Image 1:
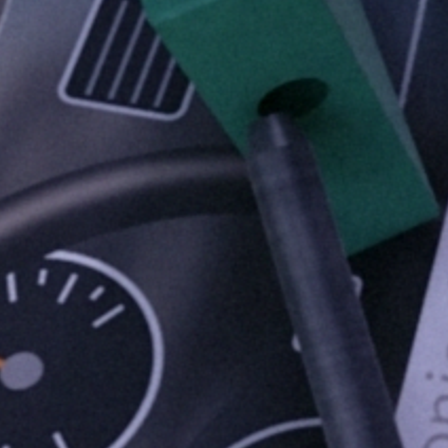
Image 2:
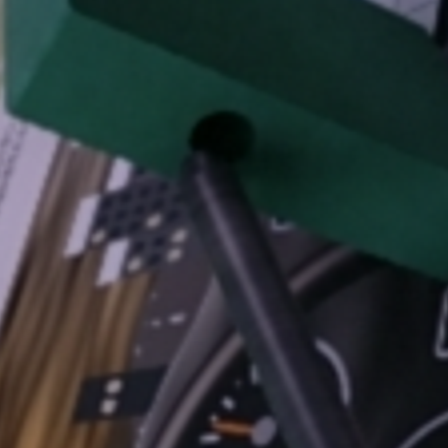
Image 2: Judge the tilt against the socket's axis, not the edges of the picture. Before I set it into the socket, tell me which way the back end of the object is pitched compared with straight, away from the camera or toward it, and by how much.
Away from the camera by 12°
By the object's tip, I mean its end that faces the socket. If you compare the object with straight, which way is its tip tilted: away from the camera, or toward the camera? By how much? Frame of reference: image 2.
Toward the camera, 12 degrees
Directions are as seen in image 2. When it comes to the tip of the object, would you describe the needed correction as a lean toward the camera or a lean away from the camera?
Away
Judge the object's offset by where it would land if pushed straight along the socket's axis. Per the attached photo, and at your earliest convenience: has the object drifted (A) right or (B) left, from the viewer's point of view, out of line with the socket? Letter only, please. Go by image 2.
B
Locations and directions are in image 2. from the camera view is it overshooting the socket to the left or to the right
to the left
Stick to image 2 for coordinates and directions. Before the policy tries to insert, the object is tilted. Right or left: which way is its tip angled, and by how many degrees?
Left, 8 degrees
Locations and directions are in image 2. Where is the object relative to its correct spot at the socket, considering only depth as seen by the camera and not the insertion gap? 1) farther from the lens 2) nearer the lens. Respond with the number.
1
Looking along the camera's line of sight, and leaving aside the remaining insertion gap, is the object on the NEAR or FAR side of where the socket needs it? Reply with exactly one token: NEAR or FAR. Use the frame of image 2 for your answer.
FAR
